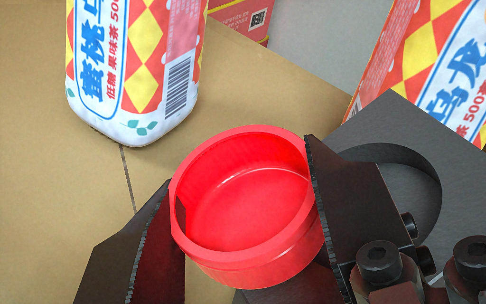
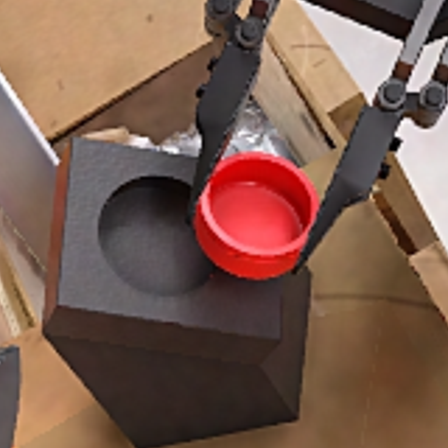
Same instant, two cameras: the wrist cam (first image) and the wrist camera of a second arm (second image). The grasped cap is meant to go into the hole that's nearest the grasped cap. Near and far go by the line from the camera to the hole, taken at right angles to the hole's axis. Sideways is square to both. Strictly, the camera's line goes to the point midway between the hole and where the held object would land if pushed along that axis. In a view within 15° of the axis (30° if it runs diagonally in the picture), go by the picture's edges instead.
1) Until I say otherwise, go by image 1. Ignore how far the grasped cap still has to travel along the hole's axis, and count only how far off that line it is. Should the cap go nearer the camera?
No
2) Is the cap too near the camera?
Yes
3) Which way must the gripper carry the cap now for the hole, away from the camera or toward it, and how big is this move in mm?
Away from the camera, 0.9 mm.
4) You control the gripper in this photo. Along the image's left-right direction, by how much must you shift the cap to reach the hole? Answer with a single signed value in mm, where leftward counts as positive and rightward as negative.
-26.6 mm
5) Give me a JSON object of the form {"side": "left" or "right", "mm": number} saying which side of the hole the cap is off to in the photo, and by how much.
{"side": "left", "mm": 26.6}
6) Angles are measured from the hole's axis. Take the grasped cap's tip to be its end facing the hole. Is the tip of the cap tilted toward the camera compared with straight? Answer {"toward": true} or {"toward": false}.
{"toward": false}
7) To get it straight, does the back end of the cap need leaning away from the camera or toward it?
Away from the camera
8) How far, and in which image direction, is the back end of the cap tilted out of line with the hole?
7° to the right
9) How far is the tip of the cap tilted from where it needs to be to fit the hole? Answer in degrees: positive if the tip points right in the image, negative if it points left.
-7°
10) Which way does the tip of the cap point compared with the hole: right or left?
Left
